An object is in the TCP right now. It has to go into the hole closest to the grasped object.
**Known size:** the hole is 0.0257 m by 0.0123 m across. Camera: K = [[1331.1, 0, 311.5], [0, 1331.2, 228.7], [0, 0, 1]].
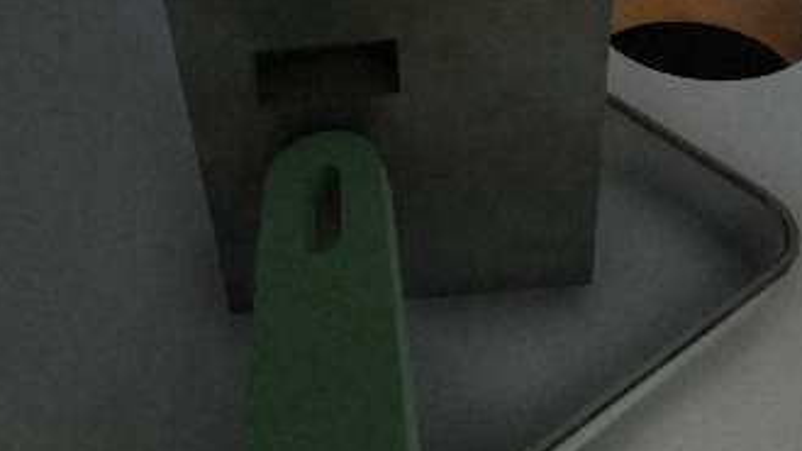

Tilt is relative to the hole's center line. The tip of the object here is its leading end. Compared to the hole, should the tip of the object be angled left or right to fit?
Left.
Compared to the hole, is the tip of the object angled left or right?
Right.
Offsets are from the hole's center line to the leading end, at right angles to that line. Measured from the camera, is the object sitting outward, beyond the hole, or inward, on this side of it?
Outward
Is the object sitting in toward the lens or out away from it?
out
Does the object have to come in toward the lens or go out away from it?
in
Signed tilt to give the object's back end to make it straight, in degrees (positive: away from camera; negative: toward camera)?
-5°
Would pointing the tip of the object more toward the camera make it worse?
Yes
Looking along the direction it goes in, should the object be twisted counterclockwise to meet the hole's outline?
No.
